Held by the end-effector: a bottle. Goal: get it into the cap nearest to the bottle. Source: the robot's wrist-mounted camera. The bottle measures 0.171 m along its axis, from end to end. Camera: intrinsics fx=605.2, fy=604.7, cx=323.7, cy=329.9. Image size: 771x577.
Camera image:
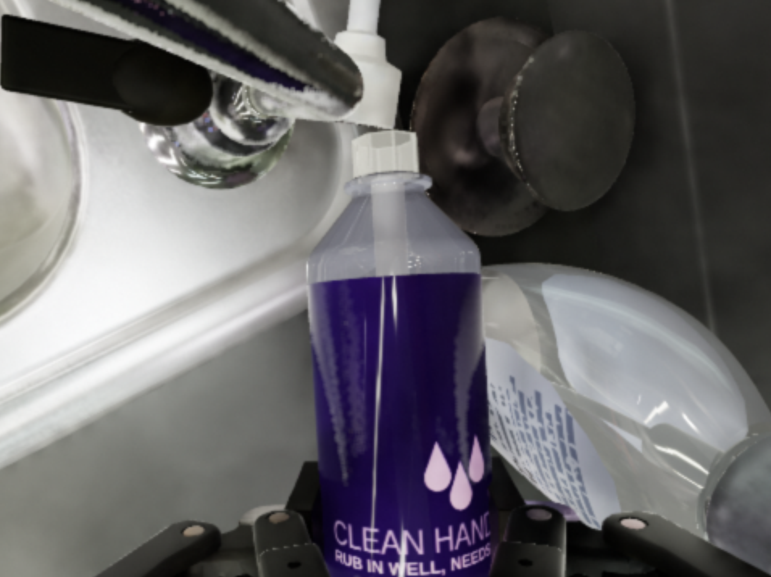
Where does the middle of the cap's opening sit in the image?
(349, 123)

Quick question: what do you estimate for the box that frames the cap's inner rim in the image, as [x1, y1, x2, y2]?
[312, 117, 385, 128]

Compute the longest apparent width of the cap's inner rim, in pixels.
74 px

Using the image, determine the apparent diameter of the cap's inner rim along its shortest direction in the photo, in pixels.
2 px

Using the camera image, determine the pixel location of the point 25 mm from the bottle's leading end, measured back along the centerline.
(389, 231)

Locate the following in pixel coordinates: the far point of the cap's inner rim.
(350, 123)

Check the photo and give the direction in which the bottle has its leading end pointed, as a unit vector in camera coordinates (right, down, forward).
[-0.06, -1.00, -0.03]

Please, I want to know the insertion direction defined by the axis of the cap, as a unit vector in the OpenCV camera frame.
[0.13, -0.94, -0.31]

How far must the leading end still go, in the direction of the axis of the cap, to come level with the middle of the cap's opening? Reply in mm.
3 mm

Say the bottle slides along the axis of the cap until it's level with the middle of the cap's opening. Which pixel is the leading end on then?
(386, 128)

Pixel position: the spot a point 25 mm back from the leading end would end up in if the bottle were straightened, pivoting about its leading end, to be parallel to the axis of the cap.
(371, 230)

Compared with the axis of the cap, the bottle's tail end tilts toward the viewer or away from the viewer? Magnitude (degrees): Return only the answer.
Toward, 16.0 degrees

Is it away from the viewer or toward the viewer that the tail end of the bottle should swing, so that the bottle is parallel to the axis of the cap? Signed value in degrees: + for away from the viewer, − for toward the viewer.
16.0

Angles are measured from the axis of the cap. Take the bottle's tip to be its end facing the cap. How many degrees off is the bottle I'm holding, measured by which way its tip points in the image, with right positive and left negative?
-11.4°

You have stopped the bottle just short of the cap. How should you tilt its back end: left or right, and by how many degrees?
Left, 11.4°

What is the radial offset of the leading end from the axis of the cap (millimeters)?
11 mm
